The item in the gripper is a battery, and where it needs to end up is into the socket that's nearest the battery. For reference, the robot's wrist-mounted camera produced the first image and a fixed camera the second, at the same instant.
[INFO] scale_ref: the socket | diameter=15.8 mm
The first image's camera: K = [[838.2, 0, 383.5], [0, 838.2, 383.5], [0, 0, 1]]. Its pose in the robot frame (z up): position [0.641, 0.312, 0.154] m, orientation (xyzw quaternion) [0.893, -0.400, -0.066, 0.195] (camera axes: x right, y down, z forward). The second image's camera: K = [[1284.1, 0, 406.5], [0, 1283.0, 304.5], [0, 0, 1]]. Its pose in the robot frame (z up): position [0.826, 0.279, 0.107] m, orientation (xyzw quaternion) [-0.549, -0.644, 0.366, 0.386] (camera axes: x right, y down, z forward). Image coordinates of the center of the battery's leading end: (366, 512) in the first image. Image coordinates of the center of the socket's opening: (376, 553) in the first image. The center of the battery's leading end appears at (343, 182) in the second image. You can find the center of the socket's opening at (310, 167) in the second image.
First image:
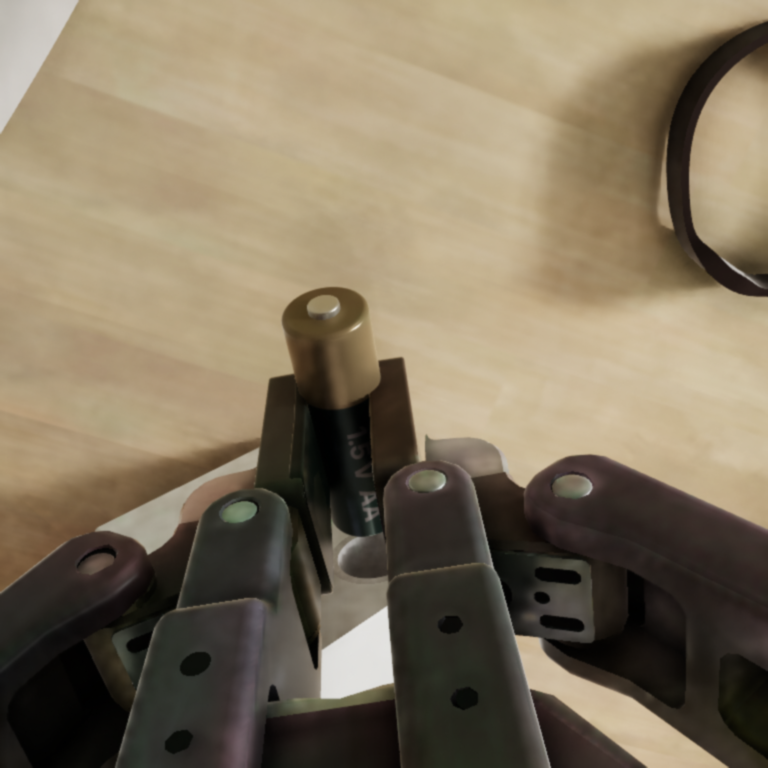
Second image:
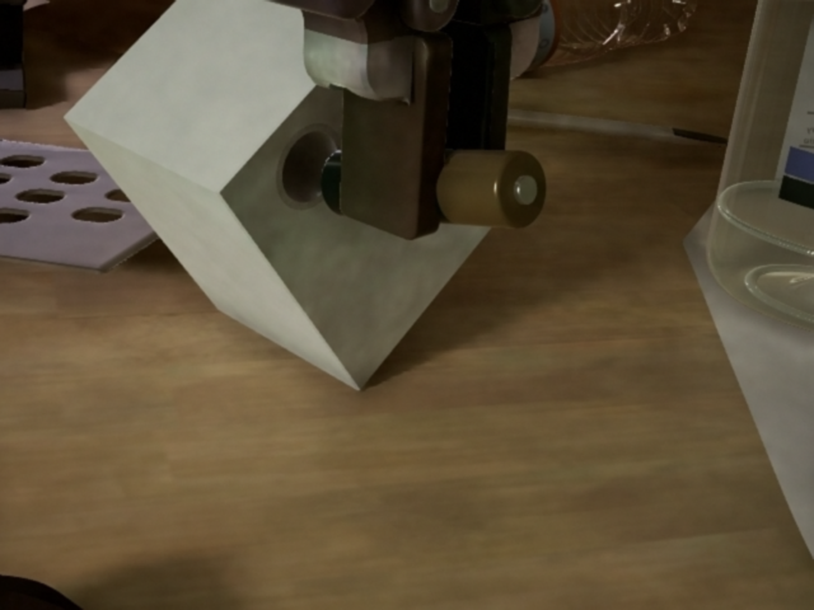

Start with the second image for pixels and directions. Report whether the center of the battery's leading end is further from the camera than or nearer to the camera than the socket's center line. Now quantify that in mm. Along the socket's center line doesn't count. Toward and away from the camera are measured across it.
further, 0.3 mm
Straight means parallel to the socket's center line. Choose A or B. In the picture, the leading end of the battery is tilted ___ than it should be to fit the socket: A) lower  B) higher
A
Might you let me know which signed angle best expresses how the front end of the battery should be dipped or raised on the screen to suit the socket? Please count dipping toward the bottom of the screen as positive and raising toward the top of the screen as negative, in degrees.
-14°
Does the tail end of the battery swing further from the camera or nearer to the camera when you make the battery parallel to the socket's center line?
further
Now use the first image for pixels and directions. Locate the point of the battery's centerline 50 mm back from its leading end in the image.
(323, 305)
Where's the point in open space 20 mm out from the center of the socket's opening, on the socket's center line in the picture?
(358, 468)
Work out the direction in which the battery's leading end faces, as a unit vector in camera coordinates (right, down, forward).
[0.12, 0.75, 0.65]
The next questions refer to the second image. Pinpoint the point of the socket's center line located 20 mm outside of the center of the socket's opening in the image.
(376, 196)
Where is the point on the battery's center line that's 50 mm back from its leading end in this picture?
(526, 190)
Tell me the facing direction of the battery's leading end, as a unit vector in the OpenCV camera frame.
[-0.70, -0.10, 0.71]
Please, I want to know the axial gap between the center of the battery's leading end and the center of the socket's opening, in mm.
9.9 mm
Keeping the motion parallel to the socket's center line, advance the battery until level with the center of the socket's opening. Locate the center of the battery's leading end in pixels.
(311, 167)
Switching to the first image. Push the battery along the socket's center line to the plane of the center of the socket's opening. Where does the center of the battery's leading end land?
(375, 553)
